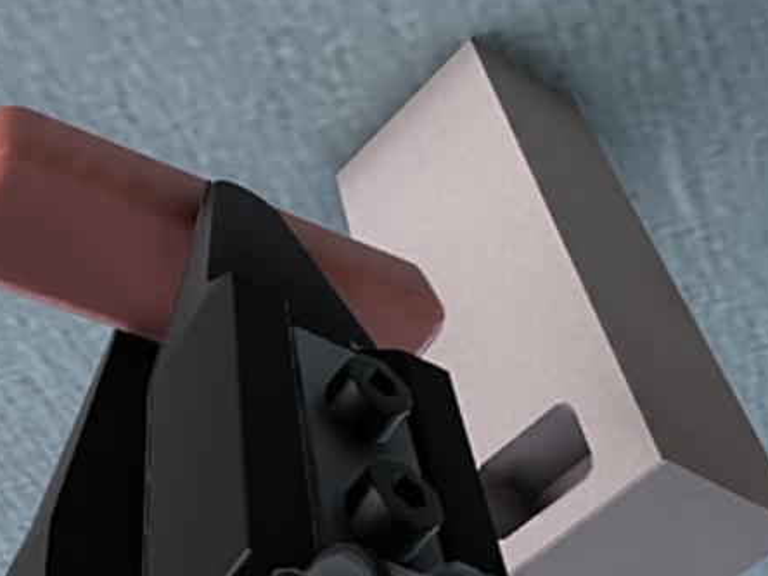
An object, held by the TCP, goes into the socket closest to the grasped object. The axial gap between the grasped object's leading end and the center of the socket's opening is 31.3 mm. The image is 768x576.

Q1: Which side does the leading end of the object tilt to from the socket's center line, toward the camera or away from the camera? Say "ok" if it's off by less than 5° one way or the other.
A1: ok

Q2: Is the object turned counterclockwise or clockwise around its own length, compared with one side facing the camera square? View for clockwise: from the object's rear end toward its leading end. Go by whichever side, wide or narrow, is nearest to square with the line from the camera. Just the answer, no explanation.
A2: clockwise

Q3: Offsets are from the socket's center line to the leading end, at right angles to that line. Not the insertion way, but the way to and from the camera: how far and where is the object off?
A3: 8 mm too close to the camera

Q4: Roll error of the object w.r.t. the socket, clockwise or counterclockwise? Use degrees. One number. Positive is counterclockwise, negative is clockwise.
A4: +9

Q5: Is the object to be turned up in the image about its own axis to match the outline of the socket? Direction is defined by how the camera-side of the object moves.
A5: no

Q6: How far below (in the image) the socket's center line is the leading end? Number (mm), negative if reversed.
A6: -7

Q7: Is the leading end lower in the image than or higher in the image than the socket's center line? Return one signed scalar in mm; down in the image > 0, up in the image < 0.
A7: -7

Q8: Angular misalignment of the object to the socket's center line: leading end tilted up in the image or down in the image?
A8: up

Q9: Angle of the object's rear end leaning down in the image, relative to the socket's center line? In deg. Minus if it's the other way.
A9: +5

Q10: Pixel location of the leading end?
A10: (404, 342)

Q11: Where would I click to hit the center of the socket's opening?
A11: (531, 471)

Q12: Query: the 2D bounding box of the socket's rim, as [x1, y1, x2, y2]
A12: [470, 394, 598, 548]

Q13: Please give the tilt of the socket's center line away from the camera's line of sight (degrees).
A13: 47°

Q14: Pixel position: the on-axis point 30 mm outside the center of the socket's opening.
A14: (353, 388)

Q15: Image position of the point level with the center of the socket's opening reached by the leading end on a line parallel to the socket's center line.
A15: (593, 434)

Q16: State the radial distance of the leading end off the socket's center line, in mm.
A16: 11 mm
